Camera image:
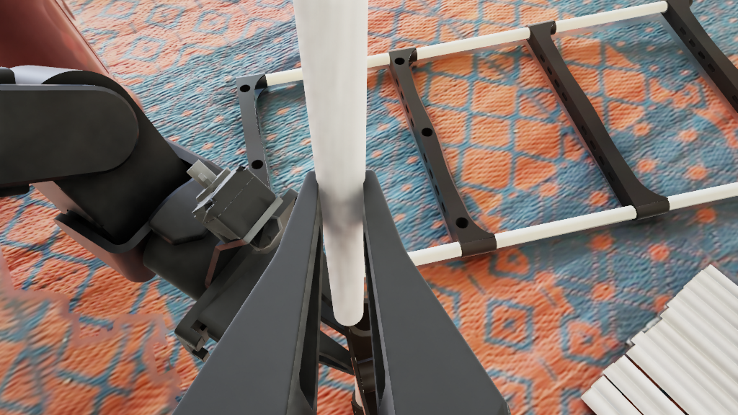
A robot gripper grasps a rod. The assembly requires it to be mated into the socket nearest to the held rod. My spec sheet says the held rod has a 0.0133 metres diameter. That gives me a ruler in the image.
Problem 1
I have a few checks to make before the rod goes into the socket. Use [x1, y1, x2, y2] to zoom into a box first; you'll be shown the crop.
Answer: [320, 250, 420, 350]
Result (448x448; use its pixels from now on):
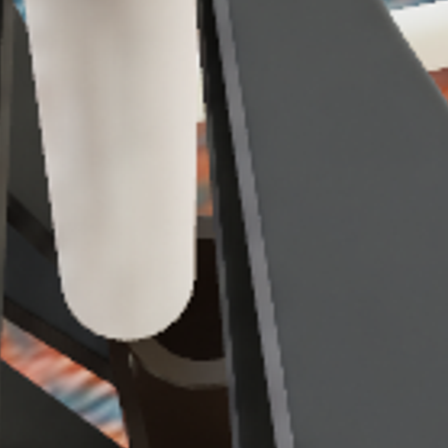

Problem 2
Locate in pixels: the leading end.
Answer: (127, 275)

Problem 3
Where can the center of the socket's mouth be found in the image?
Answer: (203, 299)

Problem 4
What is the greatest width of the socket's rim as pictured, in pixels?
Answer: 128

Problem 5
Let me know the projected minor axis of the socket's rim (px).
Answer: 121

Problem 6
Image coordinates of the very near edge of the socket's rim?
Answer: (205, 361)

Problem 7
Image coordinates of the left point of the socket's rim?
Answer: (139, 301)

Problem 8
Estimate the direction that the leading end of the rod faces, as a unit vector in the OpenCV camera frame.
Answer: [-0.01, 0.52, 0.85]

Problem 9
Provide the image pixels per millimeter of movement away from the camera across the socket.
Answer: 9.0

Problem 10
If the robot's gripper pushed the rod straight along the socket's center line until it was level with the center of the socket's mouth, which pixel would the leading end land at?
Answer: (130, 320)

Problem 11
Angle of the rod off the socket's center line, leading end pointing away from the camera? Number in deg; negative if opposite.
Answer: 0.8

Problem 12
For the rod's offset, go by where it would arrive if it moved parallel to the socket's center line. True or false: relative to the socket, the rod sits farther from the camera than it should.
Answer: False

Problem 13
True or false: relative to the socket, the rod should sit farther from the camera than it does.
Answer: True
